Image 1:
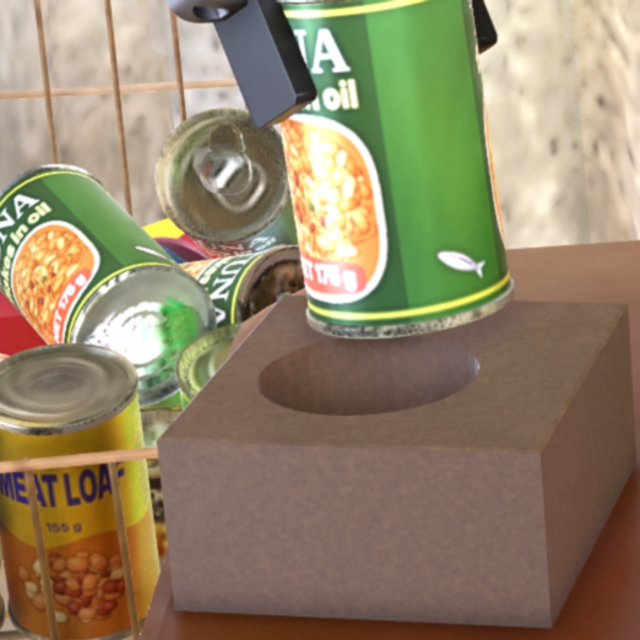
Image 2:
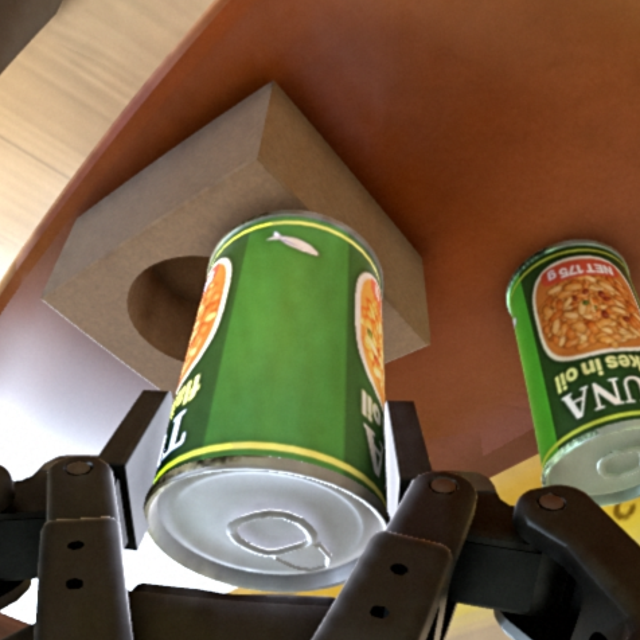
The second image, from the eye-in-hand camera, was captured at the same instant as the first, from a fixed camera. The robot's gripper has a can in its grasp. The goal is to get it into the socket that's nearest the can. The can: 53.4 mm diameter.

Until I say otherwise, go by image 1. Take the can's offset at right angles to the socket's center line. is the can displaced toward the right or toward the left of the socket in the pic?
toward the right

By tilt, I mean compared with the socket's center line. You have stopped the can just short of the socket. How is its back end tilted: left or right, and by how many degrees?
Left, 4°

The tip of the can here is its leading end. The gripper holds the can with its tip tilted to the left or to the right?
The tip is tilted to the right.

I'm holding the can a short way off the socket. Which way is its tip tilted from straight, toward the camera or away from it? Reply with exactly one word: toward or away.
toward

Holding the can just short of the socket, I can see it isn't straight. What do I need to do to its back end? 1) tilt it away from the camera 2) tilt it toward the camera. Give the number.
2

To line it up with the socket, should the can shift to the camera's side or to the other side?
the camera's side

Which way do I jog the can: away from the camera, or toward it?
toward
